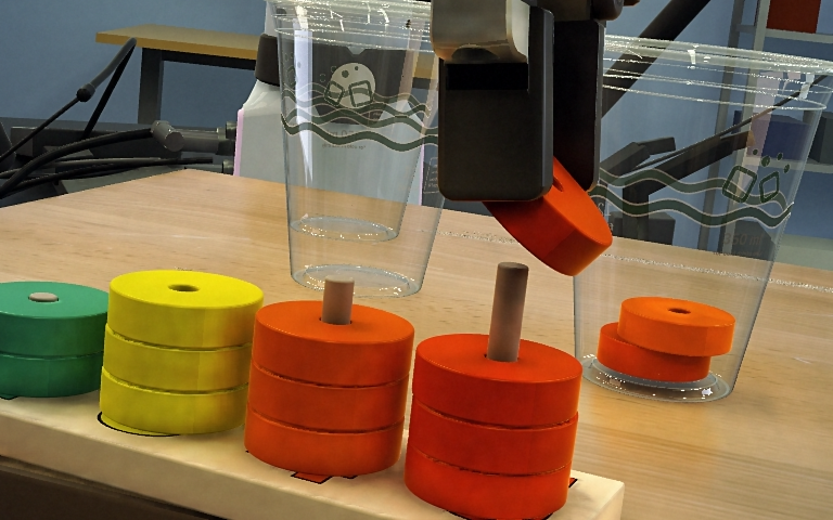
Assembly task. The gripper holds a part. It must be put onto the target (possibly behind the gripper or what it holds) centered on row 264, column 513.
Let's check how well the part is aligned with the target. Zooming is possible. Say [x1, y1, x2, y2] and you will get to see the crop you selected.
[450, 130, 670, 350]
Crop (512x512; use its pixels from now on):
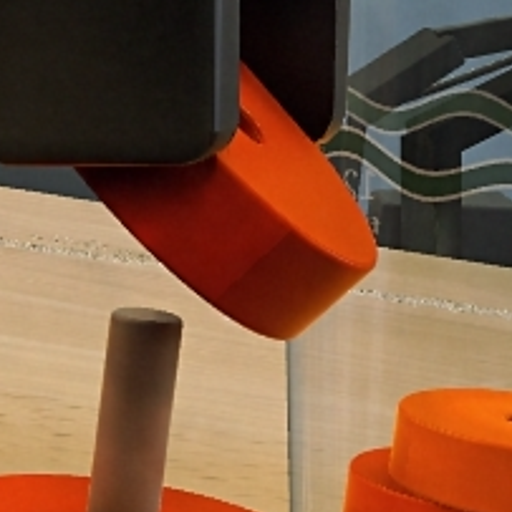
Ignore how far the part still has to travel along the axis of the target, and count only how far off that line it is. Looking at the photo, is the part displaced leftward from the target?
Yes
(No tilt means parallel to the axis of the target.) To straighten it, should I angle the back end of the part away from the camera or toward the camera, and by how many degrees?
Away from the camera, 8 degrees
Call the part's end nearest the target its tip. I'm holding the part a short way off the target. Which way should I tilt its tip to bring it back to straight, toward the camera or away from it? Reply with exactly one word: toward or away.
toward
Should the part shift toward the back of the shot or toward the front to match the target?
Toward the back
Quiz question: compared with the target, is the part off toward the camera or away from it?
Toward it
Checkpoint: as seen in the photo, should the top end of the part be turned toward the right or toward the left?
left
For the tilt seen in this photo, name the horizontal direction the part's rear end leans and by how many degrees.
Right, 39°
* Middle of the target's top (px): (147, 313)
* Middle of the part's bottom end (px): (155, 188)
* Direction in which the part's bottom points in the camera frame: [-0.69, 0.65, 0.31]
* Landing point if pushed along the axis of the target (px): (138, 329)
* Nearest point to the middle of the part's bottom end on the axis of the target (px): (164, 176)
